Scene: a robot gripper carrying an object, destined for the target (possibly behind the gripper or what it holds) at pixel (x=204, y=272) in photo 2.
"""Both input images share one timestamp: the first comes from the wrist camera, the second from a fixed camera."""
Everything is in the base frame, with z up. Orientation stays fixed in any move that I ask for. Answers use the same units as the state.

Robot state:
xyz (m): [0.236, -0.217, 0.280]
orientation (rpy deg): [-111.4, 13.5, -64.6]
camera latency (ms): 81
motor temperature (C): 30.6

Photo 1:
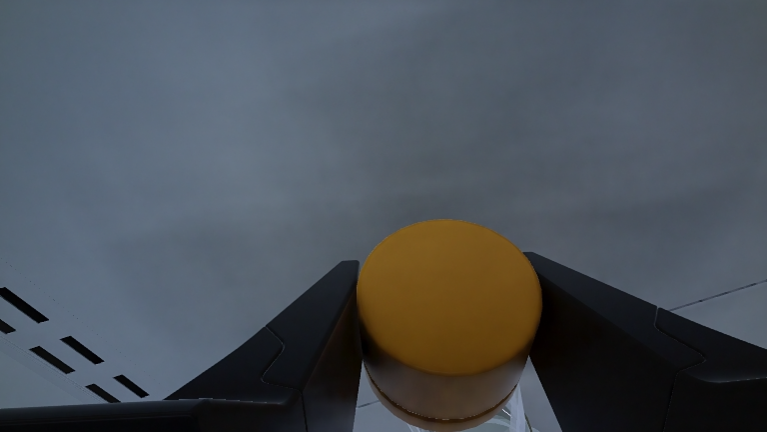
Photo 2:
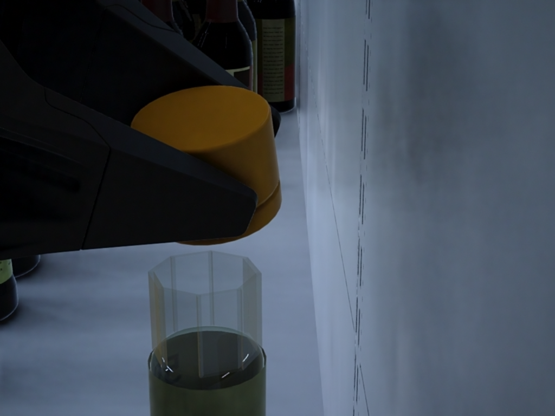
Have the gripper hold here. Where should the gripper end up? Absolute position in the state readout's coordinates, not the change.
[0.236, -0.217, 0.280]
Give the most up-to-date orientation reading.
[-111.4, 13.5, -64.6]
